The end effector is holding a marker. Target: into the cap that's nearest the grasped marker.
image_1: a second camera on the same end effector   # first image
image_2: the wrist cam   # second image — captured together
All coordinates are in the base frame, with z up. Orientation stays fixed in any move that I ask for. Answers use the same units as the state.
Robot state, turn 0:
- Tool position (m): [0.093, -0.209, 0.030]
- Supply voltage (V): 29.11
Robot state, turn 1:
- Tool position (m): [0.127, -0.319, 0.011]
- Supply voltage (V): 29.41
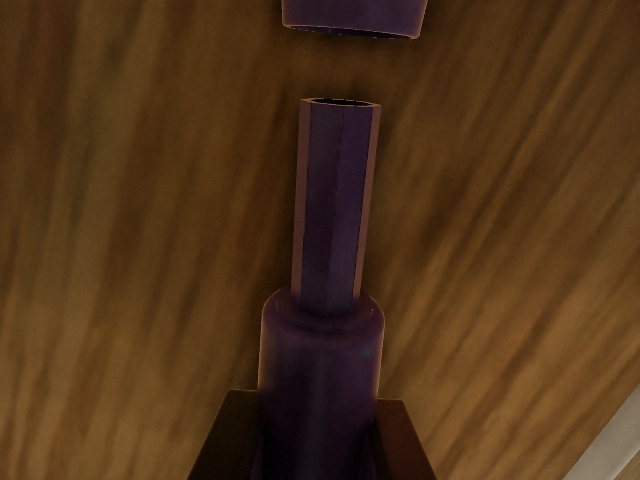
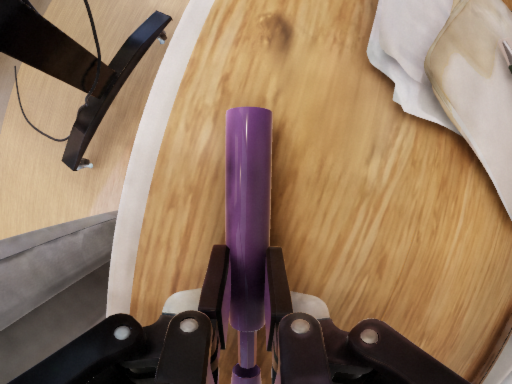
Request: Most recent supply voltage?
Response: 29.41 V

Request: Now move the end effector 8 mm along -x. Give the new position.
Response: [0.119, -0.319, 0.011]
